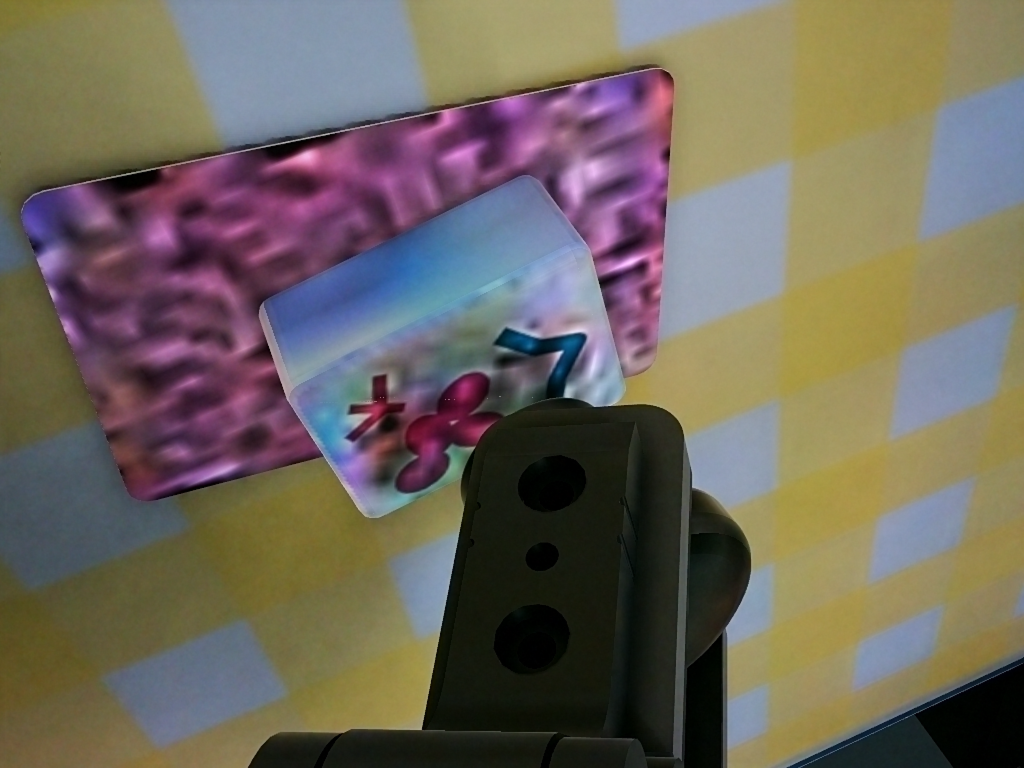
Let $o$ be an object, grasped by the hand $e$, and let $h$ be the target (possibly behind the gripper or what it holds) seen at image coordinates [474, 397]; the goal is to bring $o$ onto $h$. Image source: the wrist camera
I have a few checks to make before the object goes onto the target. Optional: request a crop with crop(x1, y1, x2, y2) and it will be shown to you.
crop(130, 100, 750, 720)
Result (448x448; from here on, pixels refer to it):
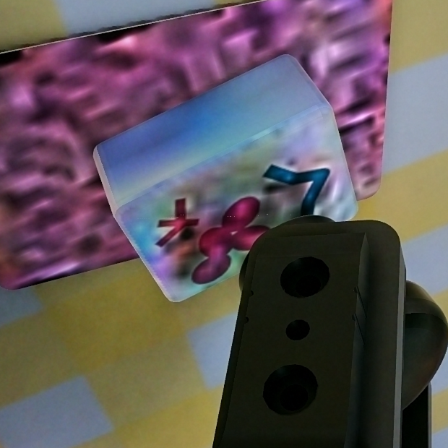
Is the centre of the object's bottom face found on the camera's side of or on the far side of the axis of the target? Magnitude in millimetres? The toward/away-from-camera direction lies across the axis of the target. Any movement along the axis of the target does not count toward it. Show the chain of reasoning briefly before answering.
Leading end at x=291, y=260, target at x=248, y=214
Gap along the axis ≈ 12.8 mm
Pushed straight on, it lands at x=265, y=214
Its miss has a component of 7.4 px away from the camera
Scale that way ≈ 3.69 px/mm
Offset = 7.4 / 3.69 = 2.0 mm
Final answer: 2.0 mm to the far side
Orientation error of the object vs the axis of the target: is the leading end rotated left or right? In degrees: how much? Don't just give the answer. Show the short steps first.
Leading end at x=291, y=260
10 mm back along its center line: x=317, y=299
If it were straight, that would be at x=313, y=301
The difference has a component of 4.4 px right
At about 5.96 px/mm, that's 4.4 / 5.96 = 0.7 mm
Its tail end leans asin(0.7 / 10) = 4° that way, so its leading end points left
Final answer: 4° left
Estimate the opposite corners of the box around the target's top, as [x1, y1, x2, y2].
[110, 106, 364, 310]
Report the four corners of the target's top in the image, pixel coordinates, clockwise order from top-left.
x=110, y=213, x=333, y=106, x=364, y=215, x=174, y=310
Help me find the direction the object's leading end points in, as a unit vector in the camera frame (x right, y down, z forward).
[-0.43, -0.60, 0.68]
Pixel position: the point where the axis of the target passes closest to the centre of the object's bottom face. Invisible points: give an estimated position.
x=273, y=261
